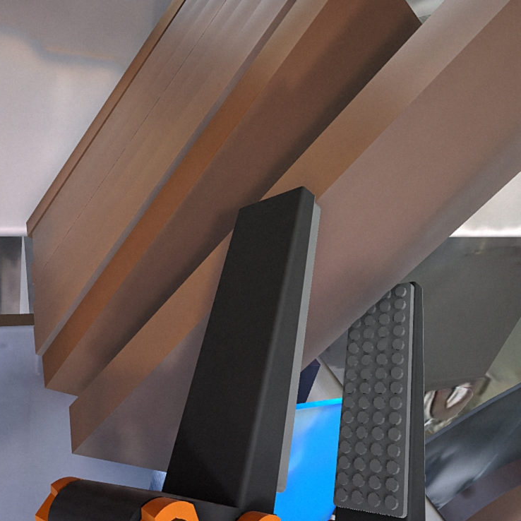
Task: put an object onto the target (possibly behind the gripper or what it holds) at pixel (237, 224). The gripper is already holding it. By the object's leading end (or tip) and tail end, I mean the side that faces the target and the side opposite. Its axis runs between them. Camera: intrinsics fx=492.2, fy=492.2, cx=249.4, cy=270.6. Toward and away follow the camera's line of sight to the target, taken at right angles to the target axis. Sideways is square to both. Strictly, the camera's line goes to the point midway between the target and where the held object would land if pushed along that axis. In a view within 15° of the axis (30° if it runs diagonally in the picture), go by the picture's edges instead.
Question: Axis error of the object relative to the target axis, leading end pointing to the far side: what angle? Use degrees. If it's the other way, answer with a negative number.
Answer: -1
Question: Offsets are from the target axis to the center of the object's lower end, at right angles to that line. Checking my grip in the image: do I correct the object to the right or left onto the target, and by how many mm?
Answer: Left, 10.9 mm
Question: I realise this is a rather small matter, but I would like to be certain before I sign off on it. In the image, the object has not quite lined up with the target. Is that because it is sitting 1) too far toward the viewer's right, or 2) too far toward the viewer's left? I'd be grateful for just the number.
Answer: 1
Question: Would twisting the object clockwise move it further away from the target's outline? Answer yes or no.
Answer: Yes
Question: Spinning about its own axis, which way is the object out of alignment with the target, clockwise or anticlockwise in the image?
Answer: It's out clockwise.
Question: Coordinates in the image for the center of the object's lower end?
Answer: x=301, y=244
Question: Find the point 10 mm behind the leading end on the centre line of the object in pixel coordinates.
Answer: x=315, y=264
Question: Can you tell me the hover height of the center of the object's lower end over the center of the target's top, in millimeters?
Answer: 29.8
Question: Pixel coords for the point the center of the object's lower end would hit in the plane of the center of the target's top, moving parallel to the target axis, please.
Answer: x=262, y=204
